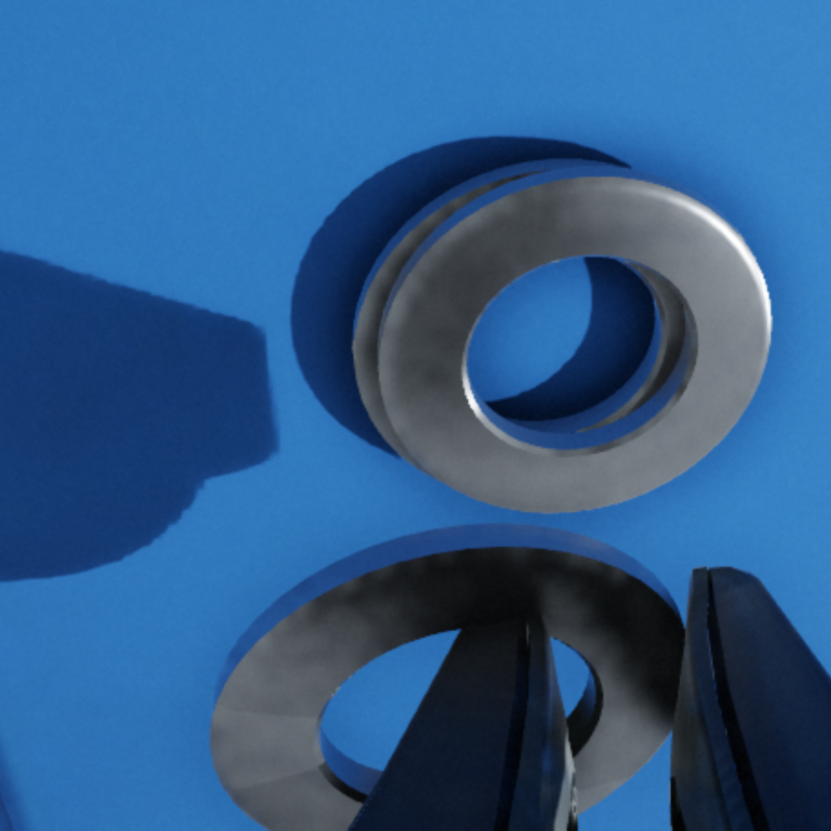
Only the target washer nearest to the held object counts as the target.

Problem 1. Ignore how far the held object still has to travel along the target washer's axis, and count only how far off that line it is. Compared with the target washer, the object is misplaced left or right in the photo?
Left
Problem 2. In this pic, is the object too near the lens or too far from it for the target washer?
Too far
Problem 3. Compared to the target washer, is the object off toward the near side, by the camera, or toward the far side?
Toward the far side, 7.2 mm.
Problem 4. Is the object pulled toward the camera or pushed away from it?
pushed
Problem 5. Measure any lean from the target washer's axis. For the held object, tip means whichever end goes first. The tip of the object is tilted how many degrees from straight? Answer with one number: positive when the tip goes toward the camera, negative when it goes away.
+7.4°
